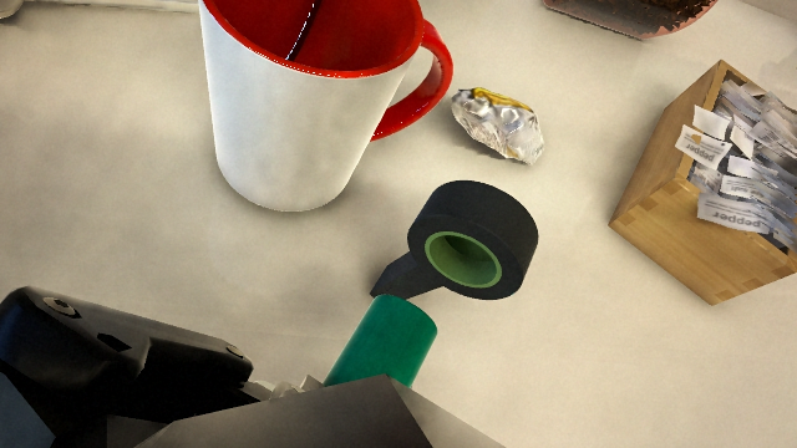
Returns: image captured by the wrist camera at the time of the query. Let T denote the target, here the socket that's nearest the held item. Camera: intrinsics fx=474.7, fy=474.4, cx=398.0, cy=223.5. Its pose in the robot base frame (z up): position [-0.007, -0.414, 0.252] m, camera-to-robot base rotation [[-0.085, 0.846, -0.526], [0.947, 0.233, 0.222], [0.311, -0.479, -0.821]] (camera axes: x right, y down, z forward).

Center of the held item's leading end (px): [405, 315]
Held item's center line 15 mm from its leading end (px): [387, 348]
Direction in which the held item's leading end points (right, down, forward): [0.47, -0.72, 0.52]
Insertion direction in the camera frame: [0.45, -0.69, 0.57]
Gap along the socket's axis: 27.9 mm
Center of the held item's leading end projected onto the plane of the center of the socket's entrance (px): [434, 263]

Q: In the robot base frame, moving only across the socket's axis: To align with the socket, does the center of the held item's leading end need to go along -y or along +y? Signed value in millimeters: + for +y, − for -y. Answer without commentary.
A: 6.8

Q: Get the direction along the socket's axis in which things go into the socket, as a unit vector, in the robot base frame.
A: [-0.92, 0.39, 0.00]

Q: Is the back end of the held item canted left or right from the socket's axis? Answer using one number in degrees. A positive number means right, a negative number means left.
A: 0

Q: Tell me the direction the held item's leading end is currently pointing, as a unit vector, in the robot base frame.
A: [-0.92, 0.39, 0.06]

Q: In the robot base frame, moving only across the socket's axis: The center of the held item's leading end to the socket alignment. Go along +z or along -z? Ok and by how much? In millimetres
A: +z, 12.7 mm

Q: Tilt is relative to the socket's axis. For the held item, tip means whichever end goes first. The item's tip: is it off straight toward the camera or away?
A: Toward, by 3°.

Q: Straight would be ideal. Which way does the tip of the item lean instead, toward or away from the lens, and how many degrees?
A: Toward the lens, 3°

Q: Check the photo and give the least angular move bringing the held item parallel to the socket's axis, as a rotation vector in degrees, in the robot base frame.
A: [-1, -3, 0]

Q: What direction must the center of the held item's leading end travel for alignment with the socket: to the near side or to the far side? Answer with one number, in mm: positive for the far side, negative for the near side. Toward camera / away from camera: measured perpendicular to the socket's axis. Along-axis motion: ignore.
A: -11.4
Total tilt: 3°
